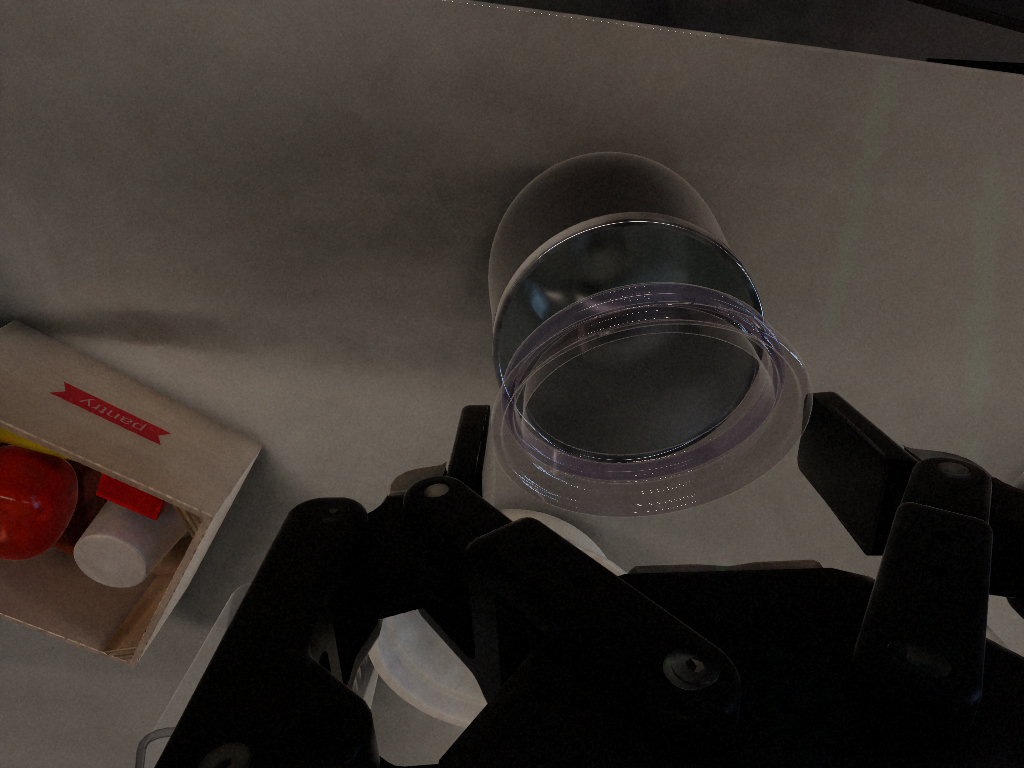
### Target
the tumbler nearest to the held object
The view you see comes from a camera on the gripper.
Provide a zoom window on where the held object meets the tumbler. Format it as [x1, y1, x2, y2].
[400, 60, 950, 610]
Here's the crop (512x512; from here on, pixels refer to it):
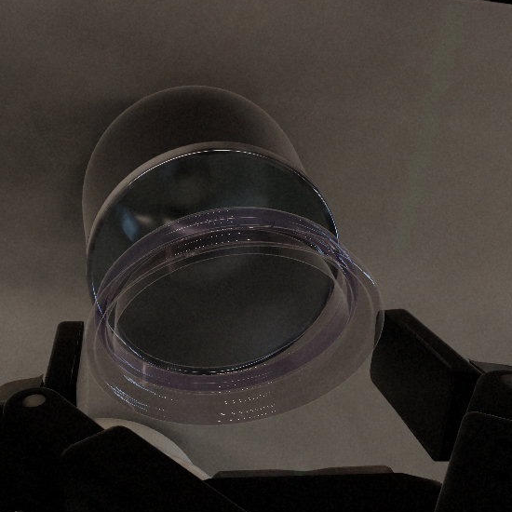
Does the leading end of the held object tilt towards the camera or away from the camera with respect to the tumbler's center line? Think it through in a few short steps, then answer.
If it were straight, the held object would be seen about 30° from end-on
It's seen about 49° from end-on
Its rear end leans 49 - 30 = 19° away from the camera, so its leading end points towards the camera
Final answer: Towards
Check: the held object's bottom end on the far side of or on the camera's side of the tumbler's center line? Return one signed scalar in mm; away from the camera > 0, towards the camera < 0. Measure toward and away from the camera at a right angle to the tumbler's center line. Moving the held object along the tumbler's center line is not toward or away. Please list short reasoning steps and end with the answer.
Leading end at [221, 302], tumbler at [211, 273]
Gap along the axis ≈ 18.2 mm
Pushed straight in, it lands at [212, 274]
Its miss has a component of 0.8 px away from the camera
Scale that way ≈ 2.84 px/mm
Offset = 0.8 / 2.84 = 0.3 mm
Final answer: 0.3
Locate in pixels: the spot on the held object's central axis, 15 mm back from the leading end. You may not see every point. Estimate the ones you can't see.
[229, 343]
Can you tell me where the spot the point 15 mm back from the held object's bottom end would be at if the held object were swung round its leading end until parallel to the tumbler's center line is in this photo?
[229, 329]
